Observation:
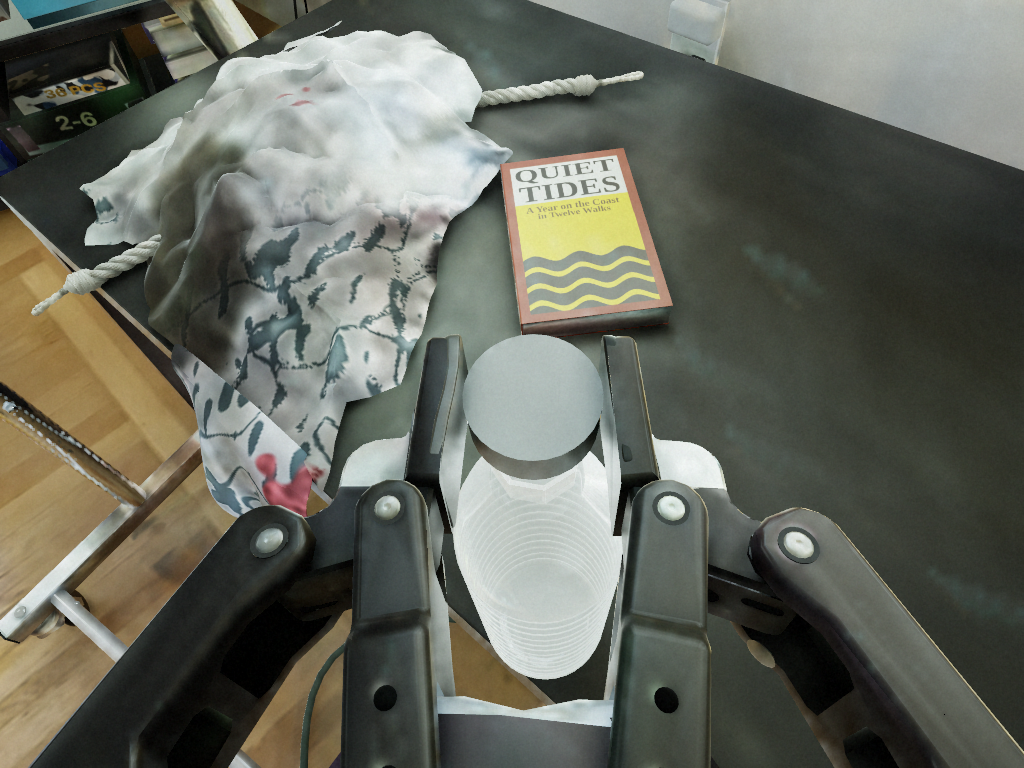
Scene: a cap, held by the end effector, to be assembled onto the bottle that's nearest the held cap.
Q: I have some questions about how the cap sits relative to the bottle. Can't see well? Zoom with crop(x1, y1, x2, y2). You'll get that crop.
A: crop(420, 320, 680, 580)
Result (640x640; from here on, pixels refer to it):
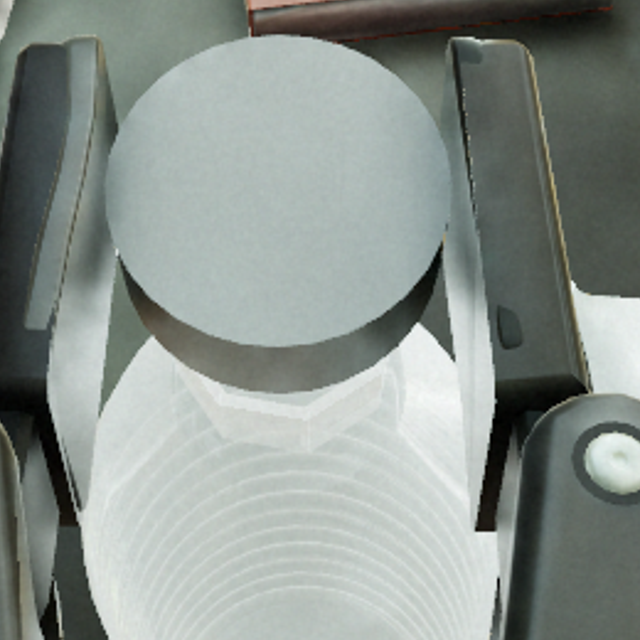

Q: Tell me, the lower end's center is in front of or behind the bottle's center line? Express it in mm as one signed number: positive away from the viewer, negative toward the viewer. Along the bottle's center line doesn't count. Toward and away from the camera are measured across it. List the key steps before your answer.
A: Lower end at (279, 240), bottle at (283, 316)
Gap along the axis ≈ 25.7 mm
Pushed straight on, it lands at (286, 363)
Its miss has a component of 46.9 px toward the viewer
Scale that way ≈ 8.35 px/mm
Offset = 46.9 / 8.35 = 5.6 mm
Answer: -5.6

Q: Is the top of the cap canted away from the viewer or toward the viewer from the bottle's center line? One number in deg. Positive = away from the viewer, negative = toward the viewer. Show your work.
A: If it were straight, the cap would be seen about 31° from end-on
It's seen about 24° from end-on
Its top leans 31 - 24 = 7° toward the viewer, so its lower end points away from the viewer
Answer: -7

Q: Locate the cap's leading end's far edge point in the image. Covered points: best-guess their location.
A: (272, 100)

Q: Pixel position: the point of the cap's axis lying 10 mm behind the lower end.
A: (277, 192)

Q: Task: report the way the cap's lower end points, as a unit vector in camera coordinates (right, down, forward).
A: [0.05, 0.46, 0.89]

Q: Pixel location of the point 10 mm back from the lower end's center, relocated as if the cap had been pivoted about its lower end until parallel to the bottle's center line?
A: (276, 181)

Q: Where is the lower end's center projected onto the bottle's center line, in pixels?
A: (276, 189)

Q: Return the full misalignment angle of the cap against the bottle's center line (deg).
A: 7
